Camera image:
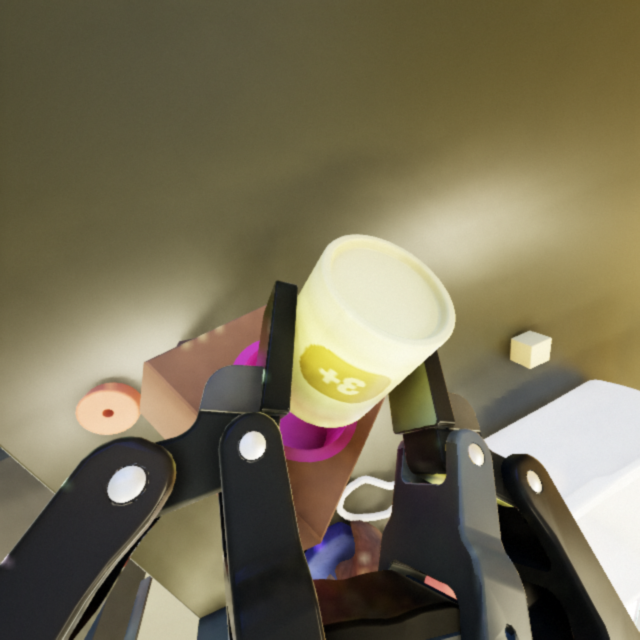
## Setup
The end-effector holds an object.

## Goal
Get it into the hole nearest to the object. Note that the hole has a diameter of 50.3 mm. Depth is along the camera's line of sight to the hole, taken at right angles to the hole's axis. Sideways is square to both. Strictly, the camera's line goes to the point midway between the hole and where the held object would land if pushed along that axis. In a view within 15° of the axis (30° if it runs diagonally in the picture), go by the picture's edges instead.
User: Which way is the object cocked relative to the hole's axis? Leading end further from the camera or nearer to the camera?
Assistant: Further

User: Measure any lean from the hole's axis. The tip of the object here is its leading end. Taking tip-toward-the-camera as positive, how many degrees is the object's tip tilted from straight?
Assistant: -14.4 degrees

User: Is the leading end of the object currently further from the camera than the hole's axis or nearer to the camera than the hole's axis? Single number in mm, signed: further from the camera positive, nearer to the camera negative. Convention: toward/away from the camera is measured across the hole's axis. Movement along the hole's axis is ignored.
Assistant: 2.5

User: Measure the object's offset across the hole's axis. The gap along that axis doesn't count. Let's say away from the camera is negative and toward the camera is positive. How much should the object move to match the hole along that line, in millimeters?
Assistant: +2.5 mm

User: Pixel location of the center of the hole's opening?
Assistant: [299, 388]

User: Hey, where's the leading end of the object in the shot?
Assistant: [325, 365]

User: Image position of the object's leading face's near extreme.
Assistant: [291, 412]

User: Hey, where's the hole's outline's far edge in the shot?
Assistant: [322, 357]

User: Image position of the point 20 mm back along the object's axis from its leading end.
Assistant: [345, 340]

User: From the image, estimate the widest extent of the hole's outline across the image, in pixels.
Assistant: 120 px

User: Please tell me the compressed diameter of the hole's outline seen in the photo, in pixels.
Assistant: 95 px

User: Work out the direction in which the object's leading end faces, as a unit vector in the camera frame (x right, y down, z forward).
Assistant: [-0.33, 0.57, 0.75]

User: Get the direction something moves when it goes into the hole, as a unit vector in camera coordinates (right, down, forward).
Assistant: [-0.44, 0.70, 0.56]

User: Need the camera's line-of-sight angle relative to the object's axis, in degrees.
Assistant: 33.6 deg

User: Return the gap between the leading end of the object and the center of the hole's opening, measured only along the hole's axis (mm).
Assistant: 17.2 mm

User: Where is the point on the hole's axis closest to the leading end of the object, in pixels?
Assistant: [316, 364]

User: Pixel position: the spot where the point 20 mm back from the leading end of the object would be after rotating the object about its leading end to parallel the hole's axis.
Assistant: [351, 332]

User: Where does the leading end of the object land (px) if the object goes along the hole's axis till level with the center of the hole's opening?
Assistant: [307, 389]
